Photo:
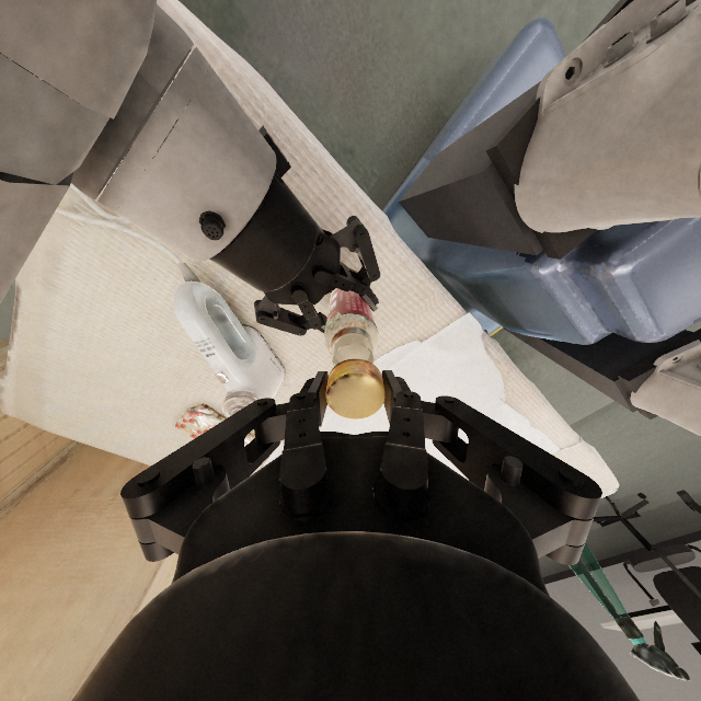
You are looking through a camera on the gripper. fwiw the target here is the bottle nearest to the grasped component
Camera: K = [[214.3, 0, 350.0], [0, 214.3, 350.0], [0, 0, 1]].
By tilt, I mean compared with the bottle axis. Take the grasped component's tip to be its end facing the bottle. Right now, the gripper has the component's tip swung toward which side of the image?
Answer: Right

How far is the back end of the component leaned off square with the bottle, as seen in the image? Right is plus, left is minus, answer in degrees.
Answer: -4°

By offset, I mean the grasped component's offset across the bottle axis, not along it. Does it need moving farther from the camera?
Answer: No.
